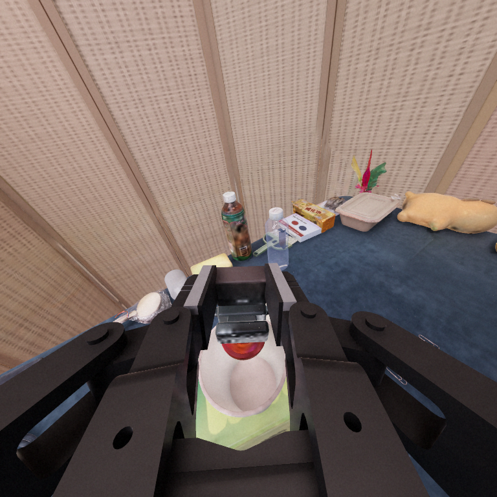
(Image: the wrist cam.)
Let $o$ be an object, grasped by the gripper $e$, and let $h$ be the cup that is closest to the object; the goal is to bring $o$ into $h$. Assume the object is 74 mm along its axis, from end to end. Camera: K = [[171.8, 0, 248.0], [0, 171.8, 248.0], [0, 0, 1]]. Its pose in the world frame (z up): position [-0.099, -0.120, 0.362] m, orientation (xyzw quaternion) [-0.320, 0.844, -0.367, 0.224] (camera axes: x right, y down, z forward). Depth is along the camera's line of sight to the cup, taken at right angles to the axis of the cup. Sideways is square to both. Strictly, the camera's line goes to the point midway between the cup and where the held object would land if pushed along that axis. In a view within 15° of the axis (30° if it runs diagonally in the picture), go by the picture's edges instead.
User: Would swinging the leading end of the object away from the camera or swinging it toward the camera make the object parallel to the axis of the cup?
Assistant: Toward

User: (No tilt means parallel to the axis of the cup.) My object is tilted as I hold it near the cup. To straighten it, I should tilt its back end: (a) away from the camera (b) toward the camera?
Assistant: a

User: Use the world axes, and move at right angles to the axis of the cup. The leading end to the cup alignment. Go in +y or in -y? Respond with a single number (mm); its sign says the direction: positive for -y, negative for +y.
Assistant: -9.2

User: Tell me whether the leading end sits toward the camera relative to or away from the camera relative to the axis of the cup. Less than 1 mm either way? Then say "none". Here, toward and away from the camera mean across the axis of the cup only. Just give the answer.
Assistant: Away

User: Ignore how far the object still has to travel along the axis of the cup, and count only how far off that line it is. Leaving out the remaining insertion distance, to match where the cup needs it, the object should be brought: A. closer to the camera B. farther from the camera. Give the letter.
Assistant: A

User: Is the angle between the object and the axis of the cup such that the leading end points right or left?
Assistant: Left

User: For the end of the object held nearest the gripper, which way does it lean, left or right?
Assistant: right

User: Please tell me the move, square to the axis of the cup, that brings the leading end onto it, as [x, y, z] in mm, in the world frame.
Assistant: [-6.2, 9.2, 0.0]

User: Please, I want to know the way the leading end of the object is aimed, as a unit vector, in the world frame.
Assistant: [0.11, 0.10, -0.99]

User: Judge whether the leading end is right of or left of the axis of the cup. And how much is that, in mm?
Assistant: 6.5 mm right

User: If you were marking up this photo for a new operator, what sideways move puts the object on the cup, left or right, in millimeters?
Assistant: Left, 6.5 mm

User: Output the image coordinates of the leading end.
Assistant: (243, 336)

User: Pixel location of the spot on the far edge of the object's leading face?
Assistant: (235, 317)

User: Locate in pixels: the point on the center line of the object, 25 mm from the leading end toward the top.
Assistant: (242, 321)

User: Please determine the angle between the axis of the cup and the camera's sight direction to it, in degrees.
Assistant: 21.2

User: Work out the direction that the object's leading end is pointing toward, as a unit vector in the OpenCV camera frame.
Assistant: [0.00, 0.76, 0.64]

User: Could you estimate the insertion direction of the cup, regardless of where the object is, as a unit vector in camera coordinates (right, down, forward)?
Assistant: [0.14, 0.76, 0.63]

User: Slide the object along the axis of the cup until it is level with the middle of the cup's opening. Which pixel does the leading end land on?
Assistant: (245, 340)

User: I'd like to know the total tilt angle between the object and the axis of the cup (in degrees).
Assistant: 8.3
